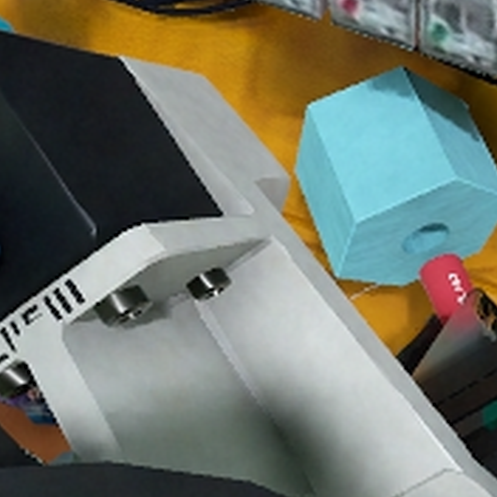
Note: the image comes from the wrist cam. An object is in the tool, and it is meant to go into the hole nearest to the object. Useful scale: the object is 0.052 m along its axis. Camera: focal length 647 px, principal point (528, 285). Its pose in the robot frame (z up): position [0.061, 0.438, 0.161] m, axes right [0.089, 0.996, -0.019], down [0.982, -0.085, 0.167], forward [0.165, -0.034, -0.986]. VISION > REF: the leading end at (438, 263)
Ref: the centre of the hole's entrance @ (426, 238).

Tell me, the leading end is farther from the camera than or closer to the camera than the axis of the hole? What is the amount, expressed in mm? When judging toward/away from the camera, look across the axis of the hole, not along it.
Farther, 9.2 mm
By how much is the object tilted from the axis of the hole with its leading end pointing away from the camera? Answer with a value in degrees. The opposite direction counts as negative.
-2
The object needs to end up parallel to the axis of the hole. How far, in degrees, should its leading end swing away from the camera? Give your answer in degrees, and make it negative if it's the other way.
2
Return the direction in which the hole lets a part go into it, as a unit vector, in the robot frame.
[-0.81, -0.36, -0.46]
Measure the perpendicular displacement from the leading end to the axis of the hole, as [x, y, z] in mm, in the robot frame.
[-4.6, 0.0, 8.0]
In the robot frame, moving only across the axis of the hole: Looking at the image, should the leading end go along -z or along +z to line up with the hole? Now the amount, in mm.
+z, 8.0 mm
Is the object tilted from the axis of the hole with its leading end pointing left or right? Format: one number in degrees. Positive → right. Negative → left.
-1
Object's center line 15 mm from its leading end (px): (456, 303)
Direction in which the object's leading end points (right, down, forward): [-0.43, -0.85, 0.31]
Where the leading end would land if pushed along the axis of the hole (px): (432, 250)
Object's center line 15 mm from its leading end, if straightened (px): (455, 303)
